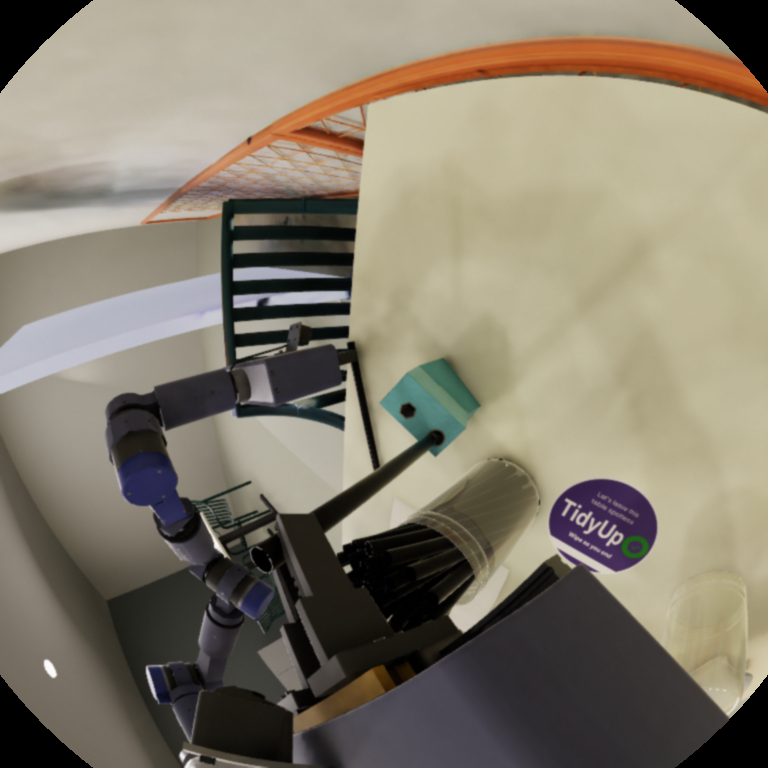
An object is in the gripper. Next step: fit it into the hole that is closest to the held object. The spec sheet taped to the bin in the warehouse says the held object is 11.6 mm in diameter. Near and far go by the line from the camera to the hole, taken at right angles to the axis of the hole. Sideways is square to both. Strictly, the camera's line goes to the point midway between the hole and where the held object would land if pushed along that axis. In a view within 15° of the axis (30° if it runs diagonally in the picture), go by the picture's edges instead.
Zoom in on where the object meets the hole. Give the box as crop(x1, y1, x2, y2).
crop(380, 400, 480, 500)
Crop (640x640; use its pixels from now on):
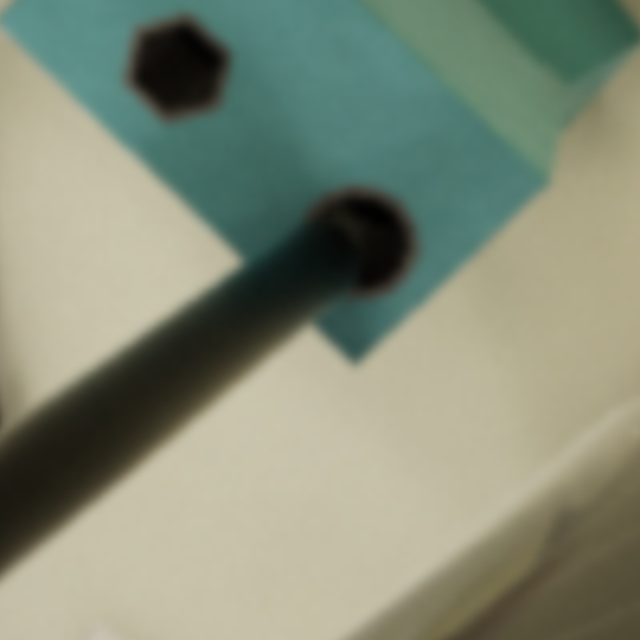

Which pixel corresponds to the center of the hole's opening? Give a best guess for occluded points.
[359, 243]

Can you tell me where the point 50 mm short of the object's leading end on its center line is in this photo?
[187, 363]

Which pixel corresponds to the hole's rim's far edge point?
[339, 285]

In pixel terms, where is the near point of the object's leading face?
[337, 224]

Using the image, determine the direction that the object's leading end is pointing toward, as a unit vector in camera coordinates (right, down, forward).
[0.43, -0.08, 0.90]

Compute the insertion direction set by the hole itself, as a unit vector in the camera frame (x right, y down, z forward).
[0.29, -0.16, 0.94]

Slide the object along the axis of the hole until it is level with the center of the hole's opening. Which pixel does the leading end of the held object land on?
[323, 254]

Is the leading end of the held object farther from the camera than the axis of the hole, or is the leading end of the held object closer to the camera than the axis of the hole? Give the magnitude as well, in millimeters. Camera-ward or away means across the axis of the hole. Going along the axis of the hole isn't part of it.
farther, 4 mm

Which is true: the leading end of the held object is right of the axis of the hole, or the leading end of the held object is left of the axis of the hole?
left

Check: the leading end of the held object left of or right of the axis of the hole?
left

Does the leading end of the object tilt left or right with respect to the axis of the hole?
right

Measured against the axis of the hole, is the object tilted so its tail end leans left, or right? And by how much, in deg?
left, 10 degrees

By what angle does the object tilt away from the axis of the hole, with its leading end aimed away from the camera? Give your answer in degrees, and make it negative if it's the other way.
+1
